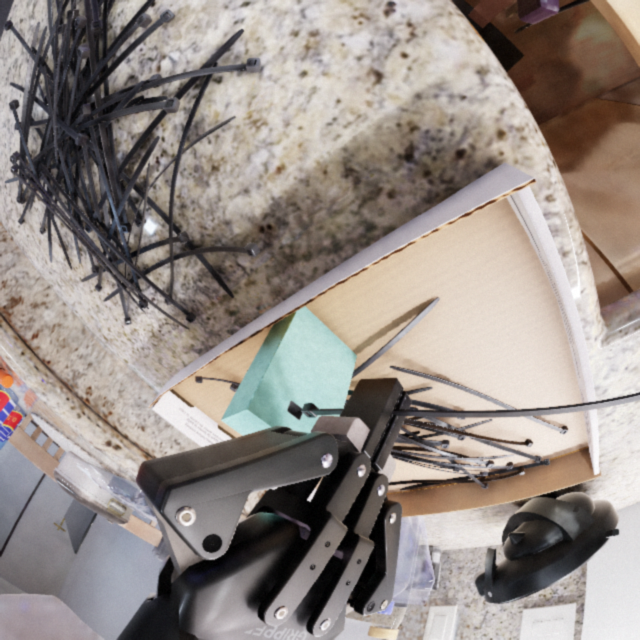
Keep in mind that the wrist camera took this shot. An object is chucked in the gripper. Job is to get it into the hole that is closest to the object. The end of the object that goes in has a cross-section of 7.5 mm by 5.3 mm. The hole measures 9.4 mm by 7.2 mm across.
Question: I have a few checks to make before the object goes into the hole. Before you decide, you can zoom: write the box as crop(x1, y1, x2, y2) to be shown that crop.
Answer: crop(260, 360, 360, 460)
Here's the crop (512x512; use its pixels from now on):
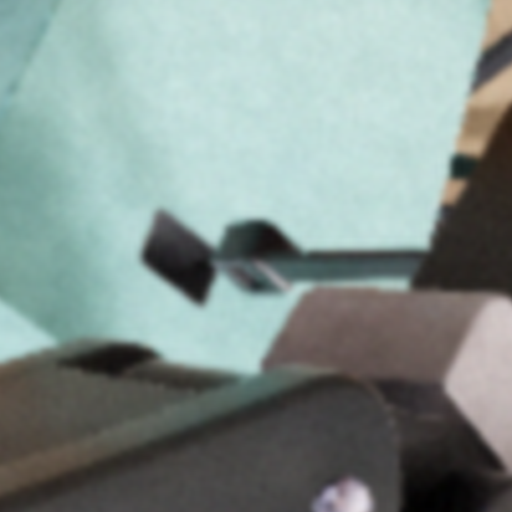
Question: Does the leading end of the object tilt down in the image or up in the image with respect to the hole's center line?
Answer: up
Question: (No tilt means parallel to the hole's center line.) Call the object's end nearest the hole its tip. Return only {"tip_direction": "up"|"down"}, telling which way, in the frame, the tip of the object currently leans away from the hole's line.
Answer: {"tip_direction": "up"}
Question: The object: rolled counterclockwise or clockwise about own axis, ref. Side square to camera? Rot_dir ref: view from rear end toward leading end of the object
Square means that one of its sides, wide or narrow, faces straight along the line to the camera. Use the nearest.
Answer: clockwise
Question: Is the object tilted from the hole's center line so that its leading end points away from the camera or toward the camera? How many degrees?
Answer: 3° away
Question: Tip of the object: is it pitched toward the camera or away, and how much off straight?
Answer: Away, 3°
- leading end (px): (234, 259)
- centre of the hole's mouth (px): (181, 258)
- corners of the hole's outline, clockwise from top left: (161, 208), (221, 255), (202, 306), (140, 260)
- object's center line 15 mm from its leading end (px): (336, 260)
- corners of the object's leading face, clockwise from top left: (222, 220), (264, 258), (245, 297), (202, 260)
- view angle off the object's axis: 43°
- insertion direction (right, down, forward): [-0.68, 0.42, 0.60]
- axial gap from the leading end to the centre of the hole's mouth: 8.2 mm
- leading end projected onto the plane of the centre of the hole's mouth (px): (185, 276)
